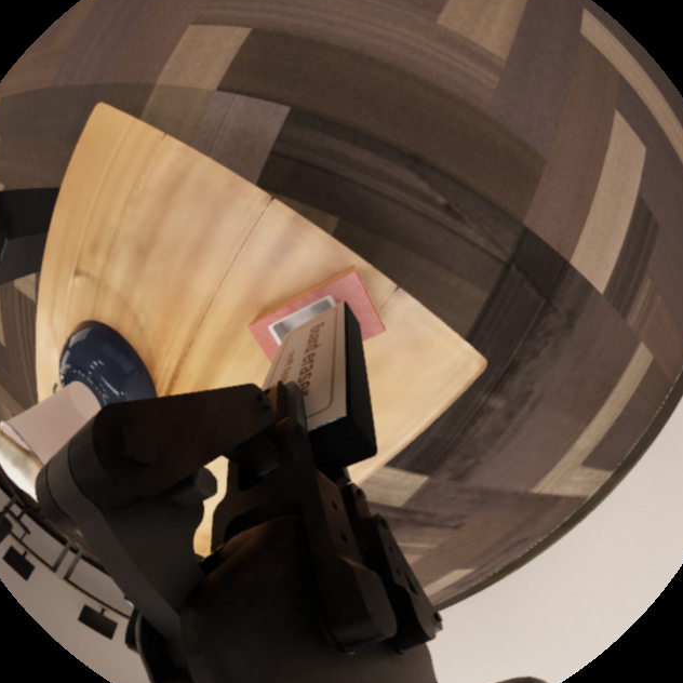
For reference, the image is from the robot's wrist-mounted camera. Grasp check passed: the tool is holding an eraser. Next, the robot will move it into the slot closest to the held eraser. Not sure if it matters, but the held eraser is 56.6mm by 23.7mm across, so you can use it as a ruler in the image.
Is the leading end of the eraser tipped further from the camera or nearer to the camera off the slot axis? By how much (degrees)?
Nearer, 1°
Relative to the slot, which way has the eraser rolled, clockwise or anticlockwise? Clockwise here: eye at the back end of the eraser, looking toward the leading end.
Anticlockwise
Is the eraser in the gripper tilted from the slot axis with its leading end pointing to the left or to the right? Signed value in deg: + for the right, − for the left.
0
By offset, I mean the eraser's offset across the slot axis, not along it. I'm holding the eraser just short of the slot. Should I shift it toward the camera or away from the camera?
I should shift it away from the camera.
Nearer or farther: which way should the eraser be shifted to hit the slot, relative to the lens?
Farther
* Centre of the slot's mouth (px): (305, 324)
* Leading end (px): (321, 329)
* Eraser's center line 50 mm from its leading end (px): (316, 359)
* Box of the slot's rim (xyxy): [271, 298, 340, 348]
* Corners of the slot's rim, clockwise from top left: (271, 326), (327, 298), (340, 322), (285, 348)
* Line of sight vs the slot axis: 21°
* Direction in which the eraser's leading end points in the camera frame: [0.02, -0.38, 0.92]
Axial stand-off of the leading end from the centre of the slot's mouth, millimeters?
Unclear from this far: roughly 27 to 54 mm. A closer look would settle it.
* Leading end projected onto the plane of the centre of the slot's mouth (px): (324, 316)
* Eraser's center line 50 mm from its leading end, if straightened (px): (316, 357)
